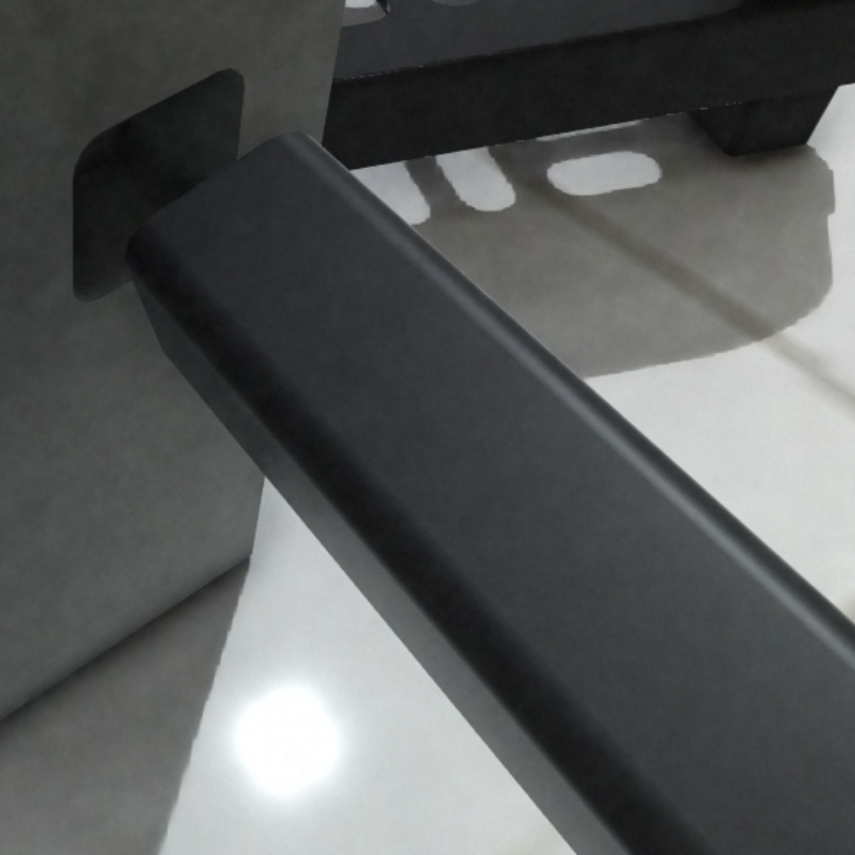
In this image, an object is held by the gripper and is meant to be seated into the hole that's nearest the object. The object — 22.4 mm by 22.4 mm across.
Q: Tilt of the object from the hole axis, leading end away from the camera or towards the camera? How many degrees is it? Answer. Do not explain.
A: 9.6° away
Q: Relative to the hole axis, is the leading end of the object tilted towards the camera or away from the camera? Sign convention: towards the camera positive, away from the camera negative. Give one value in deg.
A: -9.6
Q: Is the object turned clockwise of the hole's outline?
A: No.
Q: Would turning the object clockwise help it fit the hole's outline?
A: Yes.
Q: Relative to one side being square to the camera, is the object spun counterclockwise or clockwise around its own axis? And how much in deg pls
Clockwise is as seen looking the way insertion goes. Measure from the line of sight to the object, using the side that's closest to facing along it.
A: 16.1° clockwise
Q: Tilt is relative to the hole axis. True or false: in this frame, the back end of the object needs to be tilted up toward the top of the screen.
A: True
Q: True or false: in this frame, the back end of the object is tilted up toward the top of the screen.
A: False
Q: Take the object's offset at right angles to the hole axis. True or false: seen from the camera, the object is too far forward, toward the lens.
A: True
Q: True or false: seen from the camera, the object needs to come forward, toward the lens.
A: False
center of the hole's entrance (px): (157, 189)
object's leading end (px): (232, 248)
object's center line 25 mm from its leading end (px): (372, 395)
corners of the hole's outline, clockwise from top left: (72, 146), (248, 55), (229, 225), (72, 313)
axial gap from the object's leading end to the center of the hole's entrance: 14.5 mm
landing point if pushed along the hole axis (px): (143, 180)
